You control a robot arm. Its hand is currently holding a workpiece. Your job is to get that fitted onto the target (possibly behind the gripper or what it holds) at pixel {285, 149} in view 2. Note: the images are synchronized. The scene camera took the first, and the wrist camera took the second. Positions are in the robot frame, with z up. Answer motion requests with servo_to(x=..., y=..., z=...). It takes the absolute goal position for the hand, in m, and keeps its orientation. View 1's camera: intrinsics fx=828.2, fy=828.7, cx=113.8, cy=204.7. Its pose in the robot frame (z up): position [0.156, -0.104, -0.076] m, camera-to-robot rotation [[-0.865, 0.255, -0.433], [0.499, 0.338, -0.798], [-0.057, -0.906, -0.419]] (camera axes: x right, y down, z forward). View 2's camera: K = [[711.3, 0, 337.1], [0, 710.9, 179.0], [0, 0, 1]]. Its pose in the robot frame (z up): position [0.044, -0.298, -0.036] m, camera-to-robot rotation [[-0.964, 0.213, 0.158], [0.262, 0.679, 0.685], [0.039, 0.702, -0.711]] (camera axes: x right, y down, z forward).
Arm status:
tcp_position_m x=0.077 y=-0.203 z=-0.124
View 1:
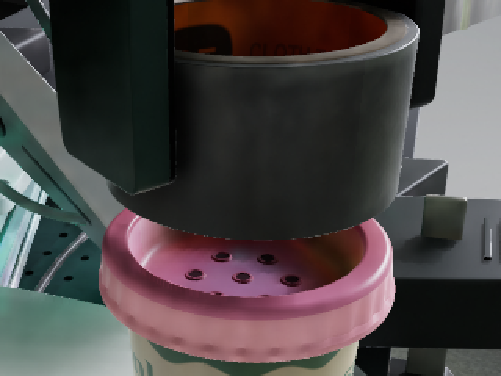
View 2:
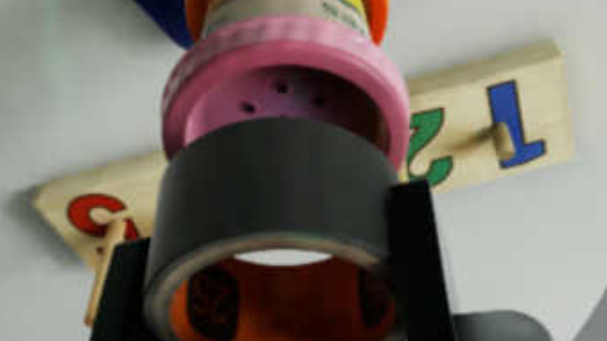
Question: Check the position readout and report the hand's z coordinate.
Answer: -0.124
